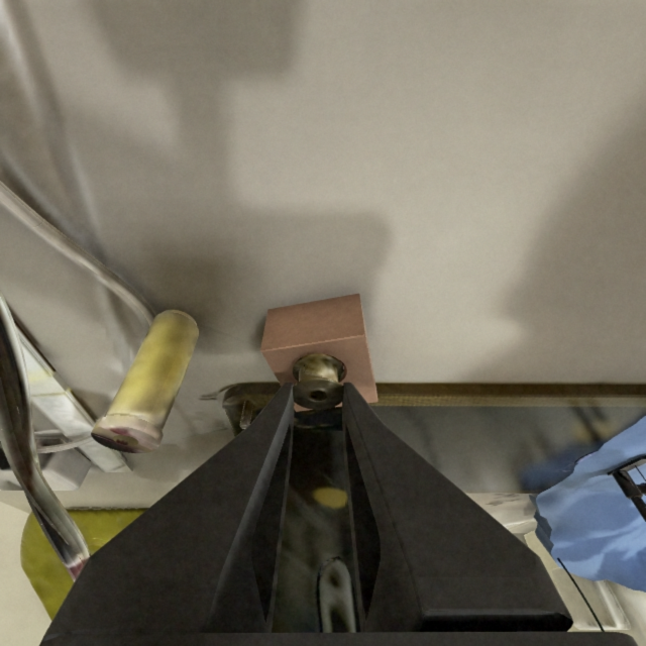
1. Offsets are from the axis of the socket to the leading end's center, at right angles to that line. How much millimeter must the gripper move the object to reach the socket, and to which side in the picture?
0.6 mm to the right
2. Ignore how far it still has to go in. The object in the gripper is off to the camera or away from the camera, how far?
To the camera, 5.0 mm.
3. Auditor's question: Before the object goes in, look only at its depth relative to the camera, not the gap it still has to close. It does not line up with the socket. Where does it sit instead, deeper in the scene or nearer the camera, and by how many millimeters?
Nearer the camera, 5.0 mm
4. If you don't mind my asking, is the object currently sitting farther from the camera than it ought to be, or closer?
closer
